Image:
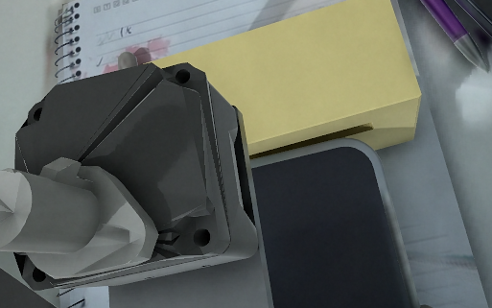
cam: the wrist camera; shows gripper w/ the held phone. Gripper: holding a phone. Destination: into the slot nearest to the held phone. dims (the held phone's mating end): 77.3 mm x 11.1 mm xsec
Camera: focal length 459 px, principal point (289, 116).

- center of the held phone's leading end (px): (281, 154)
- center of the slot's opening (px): (281, 150)
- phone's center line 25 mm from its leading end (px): (294, 214)
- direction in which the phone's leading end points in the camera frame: [-0.21, -0.94, 0.26]
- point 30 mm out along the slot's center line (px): (297, 222)
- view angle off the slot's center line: 75°
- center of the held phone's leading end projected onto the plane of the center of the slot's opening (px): (280, 150)
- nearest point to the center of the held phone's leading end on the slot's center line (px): (282, 154)
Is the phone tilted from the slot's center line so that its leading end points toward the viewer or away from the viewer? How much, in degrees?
toward, 4°
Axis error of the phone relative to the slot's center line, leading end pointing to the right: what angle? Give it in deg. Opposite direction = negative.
1
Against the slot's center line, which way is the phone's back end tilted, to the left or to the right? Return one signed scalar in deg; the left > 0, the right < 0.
1
